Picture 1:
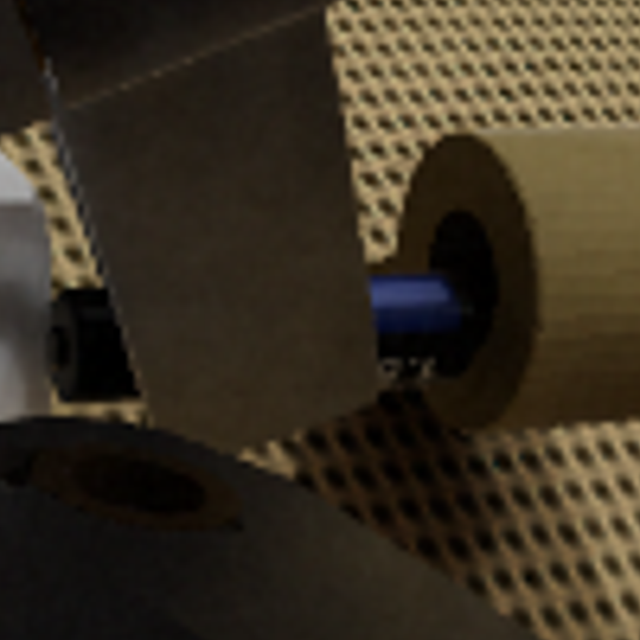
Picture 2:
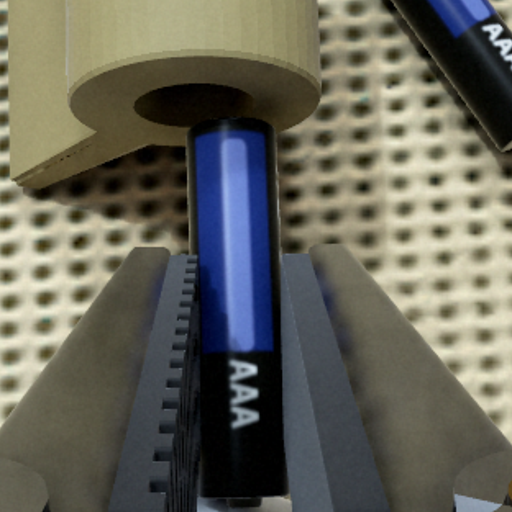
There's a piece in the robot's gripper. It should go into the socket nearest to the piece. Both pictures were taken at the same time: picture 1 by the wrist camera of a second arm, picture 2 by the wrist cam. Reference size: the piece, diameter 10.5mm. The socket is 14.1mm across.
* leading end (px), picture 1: (453, 327)
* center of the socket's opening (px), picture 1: (461, 282)
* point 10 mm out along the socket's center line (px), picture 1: (378, 286)
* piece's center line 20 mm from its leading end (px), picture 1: (281, 336)
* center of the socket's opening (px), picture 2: (195, 106)
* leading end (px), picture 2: (230, 128)
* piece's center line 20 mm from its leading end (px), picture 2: (237, 295)
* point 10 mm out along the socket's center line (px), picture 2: (197, 190)
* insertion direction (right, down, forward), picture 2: [-0.03, -0.99, 0.10]
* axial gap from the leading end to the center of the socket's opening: 2 mm
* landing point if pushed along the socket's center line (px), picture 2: (230, 111)
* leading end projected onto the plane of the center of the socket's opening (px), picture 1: (470, 326)

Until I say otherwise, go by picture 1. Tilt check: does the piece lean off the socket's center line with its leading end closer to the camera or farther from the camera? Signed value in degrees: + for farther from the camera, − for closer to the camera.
1

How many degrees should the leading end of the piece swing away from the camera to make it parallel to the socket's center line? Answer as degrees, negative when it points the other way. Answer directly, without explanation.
-1

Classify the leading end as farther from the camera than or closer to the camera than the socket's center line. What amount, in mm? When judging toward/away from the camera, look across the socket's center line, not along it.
1 mm closer

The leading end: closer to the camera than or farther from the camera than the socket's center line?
closer
